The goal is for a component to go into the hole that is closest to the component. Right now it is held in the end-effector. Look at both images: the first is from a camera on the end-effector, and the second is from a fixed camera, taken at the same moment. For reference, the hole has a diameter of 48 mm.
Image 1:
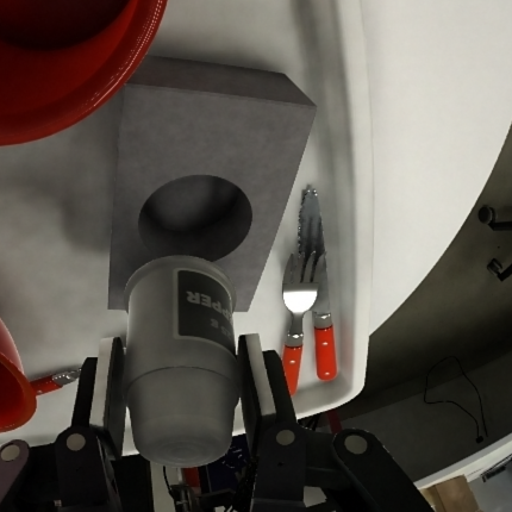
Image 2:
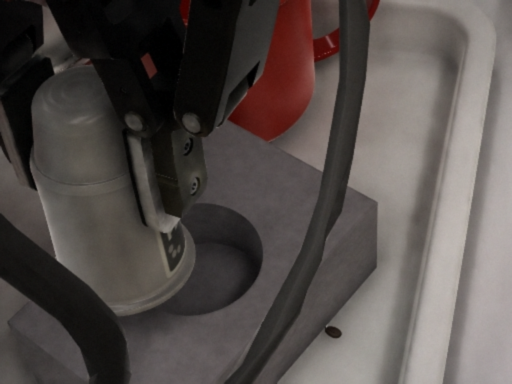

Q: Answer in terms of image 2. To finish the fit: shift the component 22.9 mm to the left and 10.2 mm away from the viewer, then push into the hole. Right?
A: No. That move goes the wrong way. Tilt the component's back end 8° toward the viewer, pivoting on its leading end. Shift the component 22.9 mm to the right and 10.2 mm away from the viewer. Then push it straight in.
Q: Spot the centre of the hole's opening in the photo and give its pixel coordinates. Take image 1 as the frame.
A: [196, 223]
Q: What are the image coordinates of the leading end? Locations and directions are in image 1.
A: [180, 298]
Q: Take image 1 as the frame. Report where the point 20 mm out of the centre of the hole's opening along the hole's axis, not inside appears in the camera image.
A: [202, 256]
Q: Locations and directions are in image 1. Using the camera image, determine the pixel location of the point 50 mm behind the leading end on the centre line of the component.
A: [181, 397]
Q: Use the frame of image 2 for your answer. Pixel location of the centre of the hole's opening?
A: [194, 257]
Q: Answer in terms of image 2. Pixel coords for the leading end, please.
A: [125, 263]
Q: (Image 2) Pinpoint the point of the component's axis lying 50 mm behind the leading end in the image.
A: [94, 146]
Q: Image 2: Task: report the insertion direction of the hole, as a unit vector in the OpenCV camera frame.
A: [0.08, 0.63, 0.77]
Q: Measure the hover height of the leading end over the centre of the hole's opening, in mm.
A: 19.9 mm
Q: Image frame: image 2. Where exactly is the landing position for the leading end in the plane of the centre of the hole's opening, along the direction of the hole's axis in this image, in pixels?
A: [135, 297]
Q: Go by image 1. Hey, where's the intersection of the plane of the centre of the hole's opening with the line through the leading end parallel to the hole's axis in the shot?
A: [175, 265]
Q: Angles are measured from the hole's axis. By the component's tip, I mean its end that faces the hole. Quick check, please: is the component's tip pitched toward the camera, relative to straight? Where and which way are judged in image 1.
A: No
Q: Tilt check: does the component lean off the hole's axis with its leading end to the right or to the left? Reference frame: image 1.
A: right
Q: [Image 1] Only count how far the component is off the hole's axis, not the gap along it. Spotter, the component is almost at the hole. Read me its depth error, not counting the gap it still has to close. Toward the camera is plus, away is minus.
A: -22.3 mm
